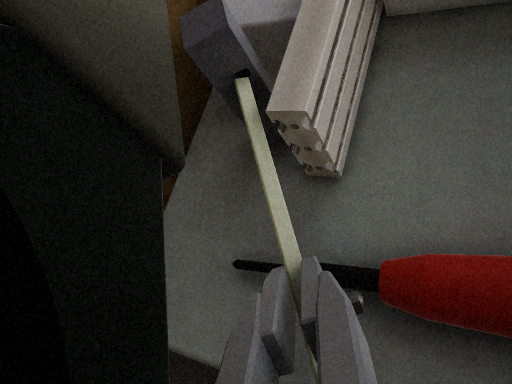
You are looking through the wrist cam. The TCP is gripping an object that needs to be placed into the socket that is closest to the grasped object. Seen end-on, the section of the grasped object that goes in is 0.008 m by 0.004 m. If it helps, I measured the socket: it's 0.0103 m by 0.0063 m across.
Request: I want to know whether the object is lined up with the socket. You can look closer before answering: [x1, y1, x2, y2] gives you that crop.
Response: [200, 40, 300, 140]
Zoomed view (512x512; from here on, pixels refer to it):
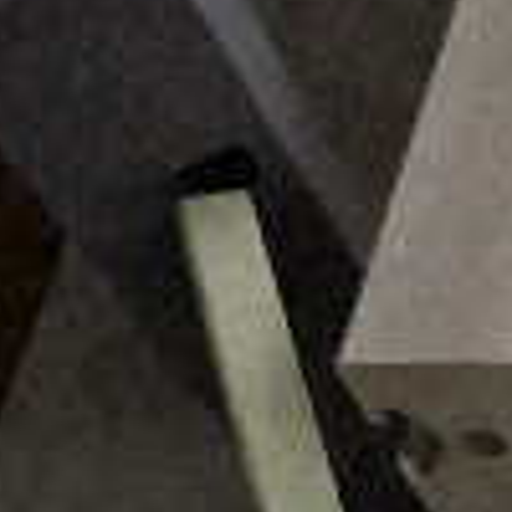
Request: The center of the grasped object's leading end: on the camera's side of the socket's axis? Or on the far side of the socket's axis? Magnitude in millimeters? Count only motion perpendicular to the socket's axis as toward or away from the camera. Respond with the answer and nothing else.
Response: 0.9 mm to the far side
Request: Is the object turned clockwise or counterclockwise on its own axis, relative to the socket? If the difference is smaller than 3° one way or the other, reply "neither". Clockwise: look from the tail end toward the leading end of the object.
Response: Clockwise
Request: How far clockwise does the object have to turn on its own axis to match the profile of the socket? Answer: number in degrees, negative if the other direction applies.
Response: -27
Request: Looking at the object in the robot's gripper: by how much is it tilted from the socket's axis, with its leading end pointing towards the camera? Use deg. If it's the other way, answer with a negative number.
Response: 6
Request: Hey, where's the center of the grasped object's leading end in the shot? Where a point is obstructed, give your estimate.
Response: (211, 203)
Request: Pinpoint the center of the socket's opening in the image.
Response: (212, 181)
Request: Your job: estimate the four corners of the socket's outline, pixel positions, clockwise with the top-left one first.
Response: (157, 184), (241, 140), (266, 179), (183, 221)
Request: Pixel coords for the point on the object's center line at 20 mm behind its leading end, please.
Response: (252, 346)
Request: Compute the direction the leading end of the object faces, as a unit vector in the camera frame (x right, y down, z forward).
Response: [-0.23, -0.87, 0.44]
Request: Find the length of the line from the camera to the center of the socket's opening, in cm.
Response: 22.9 cm
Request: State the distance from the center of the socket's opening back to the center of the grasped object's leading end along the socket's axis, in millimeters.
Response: 2.3
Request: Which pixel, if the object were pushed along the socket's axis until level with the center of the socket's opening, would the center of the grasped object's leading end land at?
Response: (208, 189)
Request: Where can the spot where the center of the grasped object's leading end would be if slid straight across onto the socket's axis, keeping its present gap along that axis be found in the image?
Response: (215, 195)
